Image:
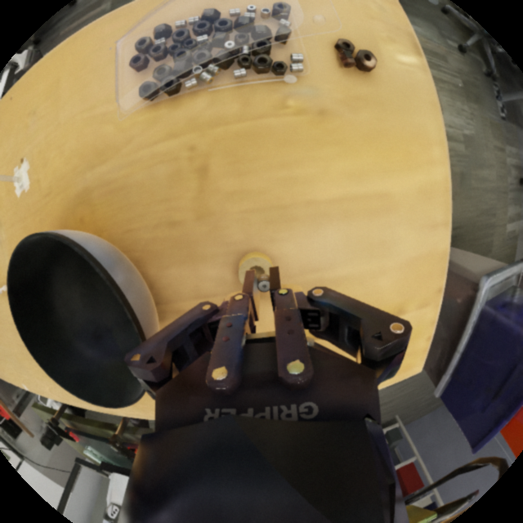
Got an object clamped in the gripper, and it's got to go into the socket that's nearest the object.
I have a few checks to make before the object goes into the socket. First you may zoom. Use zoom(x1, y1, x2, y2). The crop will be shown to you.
zoom(220, 210, 320, 310)
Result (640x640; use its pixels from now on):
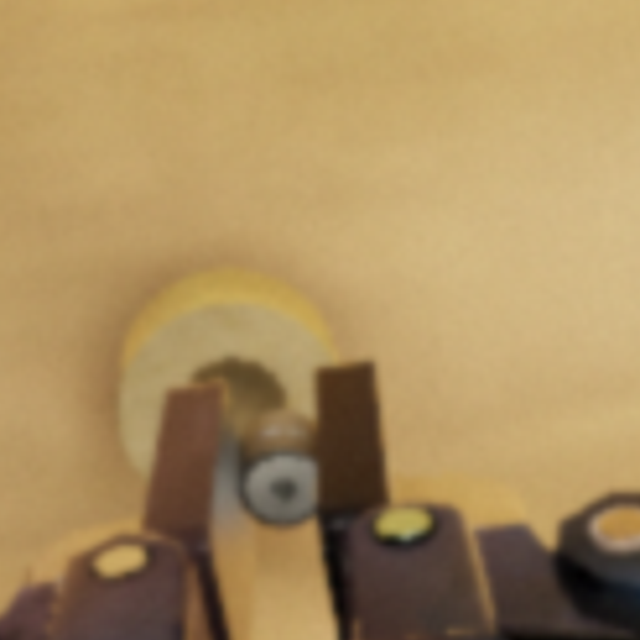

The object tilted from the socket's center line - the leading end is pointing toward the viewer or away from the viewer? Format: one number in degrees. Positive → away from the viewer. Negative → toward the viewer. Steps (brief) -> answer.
If it were straight, the object would be seen about 24° from end-on
It's seen about 27° from end-on
Its rear end leans 27 - 24 = 3° away from the viewer, so its leading end points toward the viewer
Answer: -3

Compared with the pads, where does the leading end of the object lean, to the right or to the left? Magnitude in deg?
0°

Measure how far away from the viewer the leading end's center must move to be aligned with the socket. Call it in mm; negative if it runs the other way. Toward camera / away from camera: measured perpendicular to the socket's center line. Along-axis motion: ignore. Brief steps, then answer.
Leading end at (282, 448), socket at (232, 412)
Gap along the axis ≈ 22.8 mm
Pushed straight in, it lands at (271, 380)
Its miss has a component of 27.3 px toward the viewer
Scale that way ≈ 6.96 px/mm
Offset = 27.3 / 6.96 = 3.9 mm
Answer: 3.9

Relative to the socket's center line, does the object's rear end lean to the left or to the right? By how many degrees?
3° left
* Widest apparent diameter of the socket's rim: 113 px
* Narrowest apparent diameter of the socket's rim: 105 px
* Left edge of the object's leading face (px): (238, 452)
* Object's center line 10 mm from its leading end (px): (283, 489)
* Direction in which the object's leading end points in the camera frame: [0.00, -0.38, 0.92]
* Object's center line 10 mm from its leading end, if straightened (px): (288, 483)
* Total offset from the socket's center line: 7.0 mm
